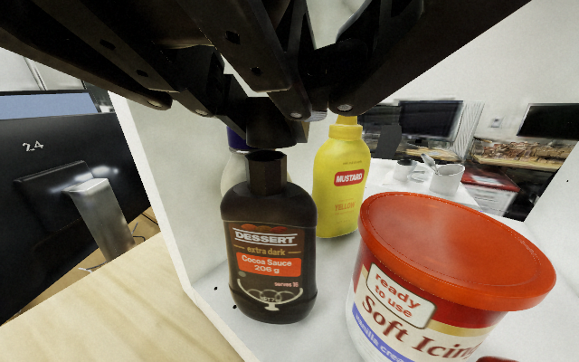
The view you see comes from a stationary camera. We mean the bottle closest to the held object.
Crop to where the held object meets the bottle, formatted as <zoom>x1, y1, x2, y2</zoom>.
<zoom>200, 90, 310, 200</zoom>
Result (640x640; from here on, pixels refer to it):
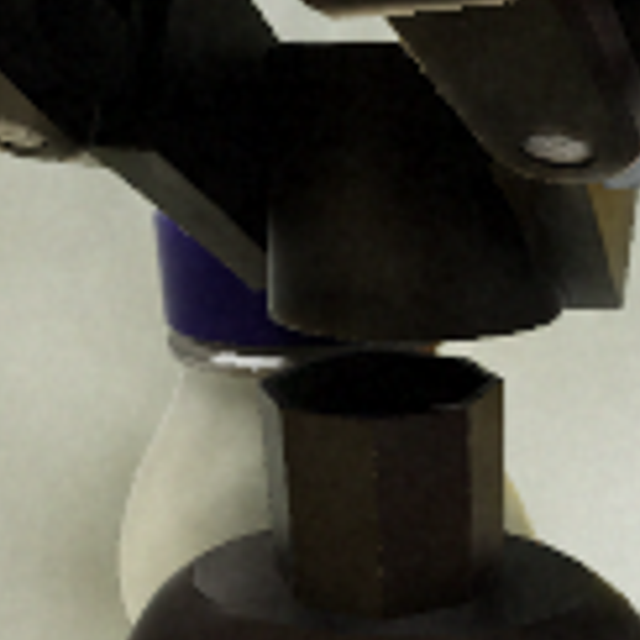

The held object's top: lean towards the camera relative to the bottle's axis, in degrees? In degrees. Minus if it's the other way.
-1

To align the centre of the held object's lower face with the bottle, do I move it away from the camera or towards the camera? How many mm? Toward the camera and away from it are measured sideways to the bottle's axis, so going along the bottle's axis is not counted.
4.5 mm towards

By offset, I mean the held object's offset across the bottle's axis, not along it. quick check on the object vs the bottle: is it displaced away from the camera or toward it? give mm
away from the camera, 4.5 mm

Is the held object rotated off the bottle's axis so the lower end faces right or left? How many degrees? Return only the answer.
1° left
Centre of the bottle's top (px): (380, 380)
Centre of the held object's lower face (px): (418, 309)
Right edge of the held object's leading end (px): (562, 307)
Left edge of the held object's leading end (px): (269, 310)
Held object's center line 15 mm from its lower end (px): (414, 164)
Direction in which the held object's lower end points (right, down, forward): [-0.02, 0.91, 0.40]
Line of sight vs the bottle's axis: 74°

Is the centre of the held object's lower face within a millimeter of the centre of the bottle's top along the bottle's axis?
No
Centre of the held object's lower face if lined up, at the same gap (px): (377, 319)
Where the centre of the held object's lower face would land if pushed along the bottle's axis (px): (420, 368)
